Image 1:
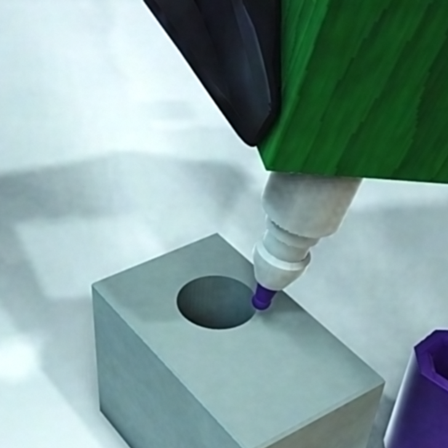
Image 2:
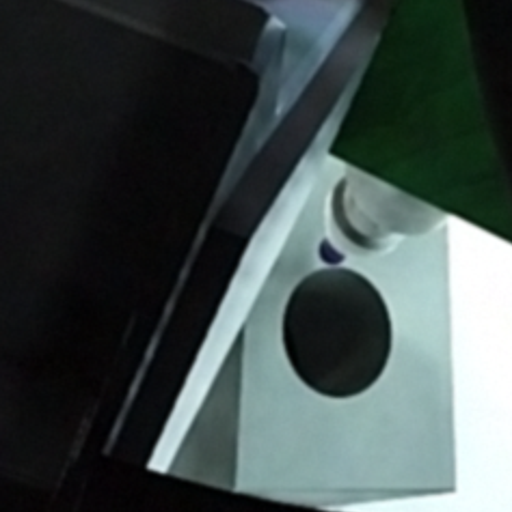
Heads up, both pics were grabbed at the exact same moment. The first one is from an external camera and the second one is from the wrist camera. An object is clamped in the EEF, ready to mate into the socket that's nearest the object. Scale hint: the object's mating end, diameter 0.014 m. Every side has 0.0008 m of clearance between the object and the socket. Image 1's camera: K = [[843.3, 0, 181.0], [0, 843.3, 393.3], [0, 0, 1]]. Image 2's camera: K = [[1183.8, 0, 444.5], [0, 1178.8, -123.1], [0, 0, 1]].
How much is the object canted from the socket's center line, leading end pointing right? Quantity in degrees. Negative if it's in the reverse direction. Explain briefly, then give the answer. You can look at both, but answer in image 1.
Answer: Leading end at (258, 307)
50 mm back along its center line: (364, 64)
If it were straight, that would be at (291, 45)
The difference has a component of 74.2 px right
At about 7.07 px/mm, that's 74.2 / 7.07 = 10.5 mm
Its back end leans asin(10.5 / 50) = 12° that way, so its leading end points left
Answer: -12
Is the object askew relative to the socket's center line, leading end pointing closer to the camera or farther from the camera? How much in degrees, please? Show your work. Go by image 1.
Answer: If it were straight, the object would be seen about 49° from end-on
It's seen about 48° from end-on
Its back end leans 49 - 48 = 1° closer to the camera, so its leading end points farther from the camera
Answer: 1 deg farther
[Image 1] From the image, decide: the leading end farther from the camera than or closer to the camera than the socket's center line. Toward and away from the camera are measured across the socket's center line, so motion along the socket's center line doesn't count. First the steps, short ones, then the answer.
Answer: Image 1: leading end at (258, 307), socket at (217, 301)
Image 2: leading end at (327, 255), socket at (338, 330)
Let g be the gap along the axis, d the offset away from image 1's camera, and s the offset to the right in image 1
s ≈ 8.0 mm
In image 1 it looks -0.5 mm out along the axis: 0.75 g + 0.66 d - 0.02 s = -0.5
In image 2 it looks 1.1 mm out along the axis: 0.51 g - 0.75 d - 0.43 s = 1.1
Solving: g = 3.0 mm, d = -4.0 mm
Answer: Closer
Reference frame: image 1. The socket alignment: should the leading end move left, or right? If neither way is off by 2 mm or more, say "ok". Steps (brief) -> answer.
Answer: Leading end at (258, 307), socket at (217, 301)
Gap along the axis ≈ 3.1 mm
Pushed straight in, it lands at (257, 319)
Its miss has a component of 41.7 px right
Scale that way ≈ 5.24 px/mm
Offset = 41.7 / 5.24 = 8.0 mm
Answer: Left
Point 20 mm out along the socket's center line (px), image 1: (223, 215)
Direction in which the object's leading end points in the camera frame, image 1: [-0.23, 0.61, 0.76]
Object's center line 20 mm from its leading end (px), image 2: (390, 189)
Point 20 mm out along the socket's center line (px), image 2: (425, 302)
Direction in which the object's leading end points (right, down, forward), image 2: [-0.42, 0.60, 0.68]
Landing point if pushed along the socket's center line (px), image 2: (316, 260)
